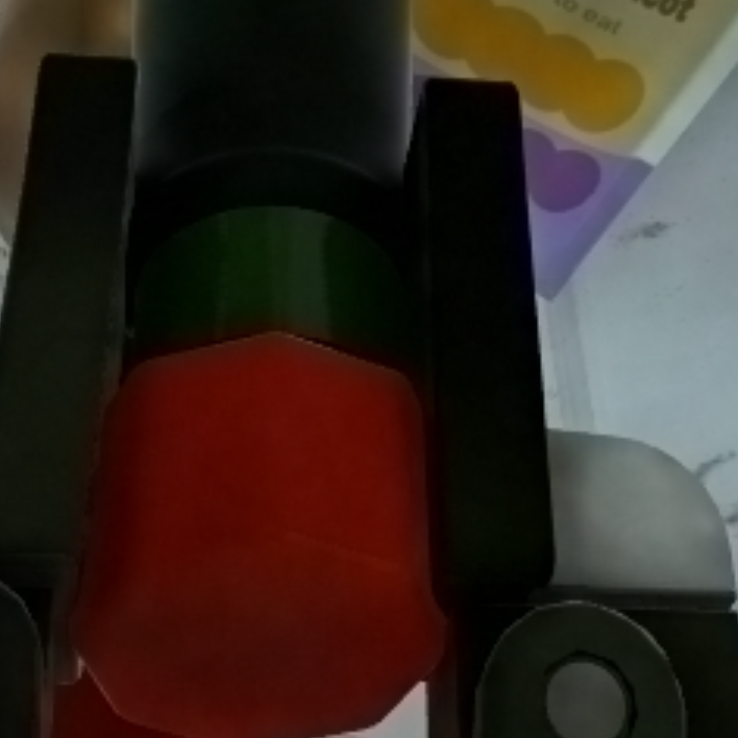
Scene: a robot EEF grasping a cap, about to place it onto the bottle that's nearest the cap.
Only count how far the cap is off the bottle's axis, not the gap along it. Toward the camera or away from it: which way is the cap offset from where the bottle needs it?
Toward
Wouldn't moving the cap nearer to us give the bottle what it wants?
No
